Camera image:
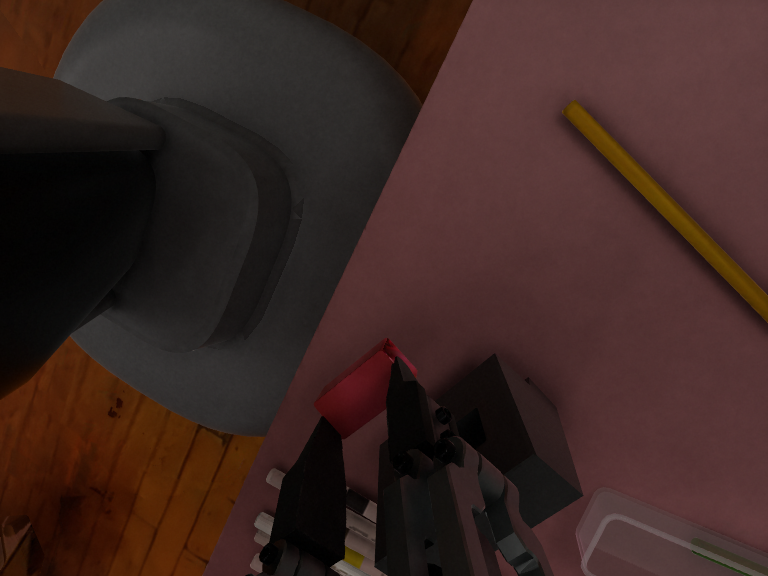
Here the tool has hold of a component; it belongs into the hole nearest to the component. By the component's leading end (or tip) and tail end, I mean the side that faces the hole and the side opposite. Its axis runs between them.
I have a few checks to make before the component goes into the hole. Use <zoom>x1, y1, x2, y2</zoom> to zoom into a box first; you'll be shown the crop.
<zoom>320, 320, 550, 550</zoom>
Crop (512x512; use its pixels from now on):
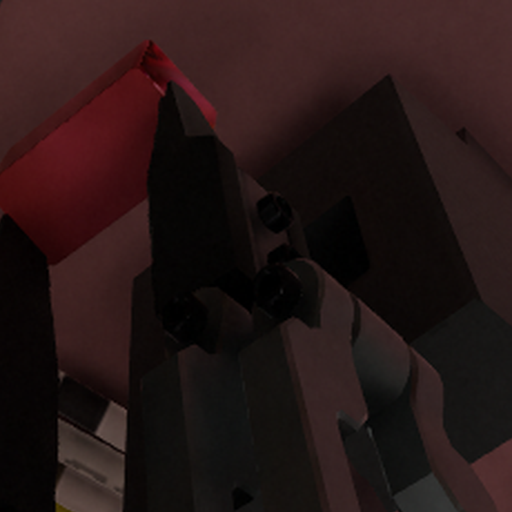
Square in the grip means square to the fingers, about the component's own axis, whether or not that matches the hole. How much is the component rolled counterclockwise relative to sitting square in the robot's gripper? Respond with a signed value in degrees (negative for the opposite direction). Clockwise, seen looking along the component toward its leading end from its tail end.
-1
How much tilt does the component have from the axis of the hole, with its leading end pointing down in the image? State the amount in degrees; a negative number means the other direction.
+9
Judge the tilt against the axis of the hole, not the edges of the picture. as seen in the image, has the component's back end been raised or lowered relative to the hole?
it's been raised.
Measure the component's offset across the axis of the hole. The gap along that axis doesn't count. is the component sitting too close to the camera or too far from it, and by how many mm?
too far from the camera, 3.0 mm
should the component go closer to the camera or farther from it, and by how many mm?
closer to the camera, 3.0 mm
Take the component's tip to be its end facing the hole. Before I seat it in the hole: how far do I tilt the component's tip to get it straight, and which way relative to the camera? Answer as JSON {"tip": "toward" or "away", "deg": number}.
{"tip": "away", "deg": 9}
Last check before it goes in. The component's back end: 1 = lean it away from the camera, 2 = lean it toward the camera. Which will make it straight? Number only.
2
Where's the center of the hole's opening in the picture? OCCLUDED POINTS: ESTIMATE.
[271, 294]
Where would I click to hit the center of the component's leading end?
[137, 191]
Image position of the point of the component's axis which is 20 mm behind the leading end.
[65, 113]
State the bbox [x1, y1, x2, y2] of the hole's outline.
[188, 192, 371, 400]
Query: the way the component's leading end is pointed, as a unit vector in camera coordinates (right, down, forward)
[0.66, 0.75, 0.07]
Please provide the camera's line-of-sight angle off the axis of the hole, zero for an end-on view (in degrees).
57 deg
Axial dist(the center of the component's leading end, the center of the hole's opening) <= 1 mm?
No
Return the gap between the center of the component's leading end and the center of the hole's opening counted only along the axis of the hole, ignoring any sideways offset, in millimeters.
34.2 mm
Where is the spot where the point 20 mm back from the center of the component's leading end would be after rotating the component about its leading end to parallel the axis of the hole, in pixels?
[57, 128]
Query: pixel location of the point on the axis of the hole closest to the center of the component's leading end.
[144, 193]
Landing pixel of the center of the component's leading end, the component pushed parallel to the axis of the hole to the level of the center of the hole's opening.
[263, 291]
